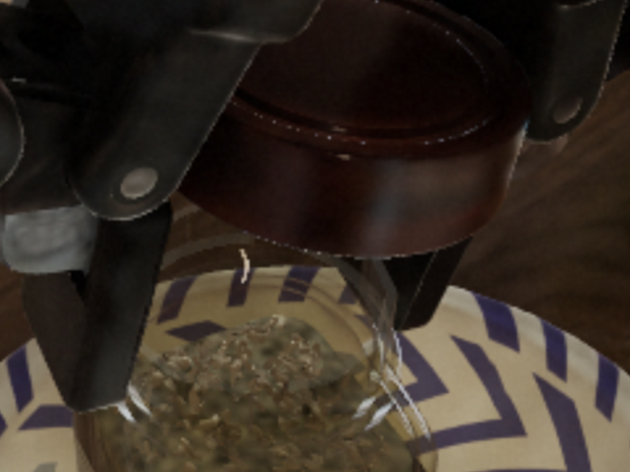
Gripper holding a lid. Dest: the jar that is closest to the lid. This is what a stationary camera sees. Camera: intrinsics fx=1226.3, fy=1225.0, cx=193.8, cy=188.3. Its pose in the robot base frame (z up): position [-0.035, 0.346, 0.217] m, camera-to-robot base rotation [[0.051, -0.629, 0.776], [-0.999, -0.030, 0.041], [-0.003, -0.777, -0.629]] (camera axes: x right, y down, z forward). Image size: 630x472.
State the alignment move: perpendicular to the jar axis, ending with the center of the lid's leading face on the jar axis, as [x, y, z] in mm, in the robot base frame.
[1.3, 7.5, 0.0]
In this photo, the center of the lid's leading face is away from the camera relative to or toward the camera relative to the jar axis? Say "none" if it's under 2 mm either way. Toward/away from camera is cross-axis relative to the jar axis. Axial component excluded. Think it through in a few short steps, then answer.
Leading end at (322, 146), jar at (252, 287)
Gap along the axis ≈ 24.3 mm
Pushed straight on, it lands at (310, 296)
Its miss has a component of 5.0 px toward the camera
Scale that way ≈ 5.34 px/mm
Offset = 5.0 / 5.34 = 0.9 mm
So: none
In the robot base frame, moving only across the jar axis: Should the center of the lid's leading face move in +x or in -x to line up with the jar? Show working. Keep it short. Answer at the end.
Move right ≈ -7.6 mm, along [-0.04, -1.00, 0.00]
Move away from the camera ≈ 0.9 mm, along [1.00, -0.04, 0.00]
x: -7.6 × -0.04 + 0.9 × 1.0 = 1.2 mm
So: +x
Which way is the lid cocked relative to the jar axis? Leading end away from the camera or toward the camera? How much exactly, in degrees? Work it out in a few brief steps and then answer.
If it were straight, the lid would be seen about 53° from end-on
It's seen about 59° from end-on
Its tail end leans 59 - 53 = 6° away from the camera, so its leading end points toward the camera
So: toward, 6°
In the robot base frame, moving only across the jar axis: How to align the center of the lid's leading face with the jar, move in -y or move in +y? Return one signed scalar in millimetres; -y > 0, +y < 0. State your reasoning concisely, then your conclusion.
Move right ≈ -7.6 mm, along [-0.04, -1.00, 0.00]
Move away from the camera ≈ 0.9 mm, along [1.00, -0.04, 0.00]
y: -7.6 × -1.0 + 0.9 × -0.04 = 7.6 mm
So: -7.6
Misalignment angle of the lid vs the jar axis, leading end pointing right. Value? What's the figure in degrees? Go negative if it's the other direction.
-7
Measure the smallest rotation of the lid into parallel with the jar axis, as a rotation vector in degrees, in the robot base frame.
[-7, -5, 0]
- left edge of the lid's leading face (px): (140, 117)
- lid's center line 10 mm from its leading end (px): (339, 71)
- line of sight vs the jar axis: 46°
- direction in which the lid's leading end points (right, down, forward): [-0.12, 0.82, 0.56]
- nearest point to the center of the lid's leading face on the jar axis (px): (258, 138)
